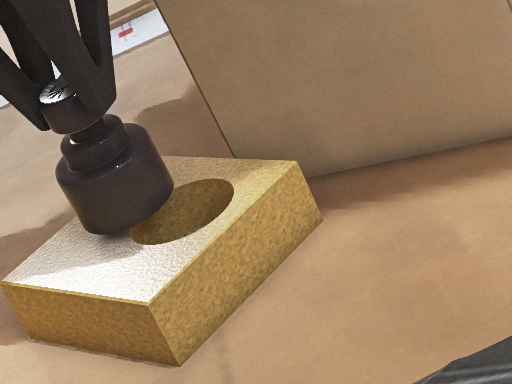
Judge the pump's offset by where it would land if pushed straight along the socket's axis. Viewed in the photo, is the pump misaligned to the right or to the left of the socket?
Left
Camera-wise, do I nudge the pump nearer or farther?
nearer
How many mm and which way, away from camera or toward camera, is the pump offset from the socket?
13 mm away from the camera.
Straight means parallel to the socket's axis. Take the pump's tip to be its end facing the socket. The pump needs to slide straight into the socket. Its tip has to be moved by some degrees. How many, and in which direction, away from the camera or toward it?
4 degrees, toward the camera.
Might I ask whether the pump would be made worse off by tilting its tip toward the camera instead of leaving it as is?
No
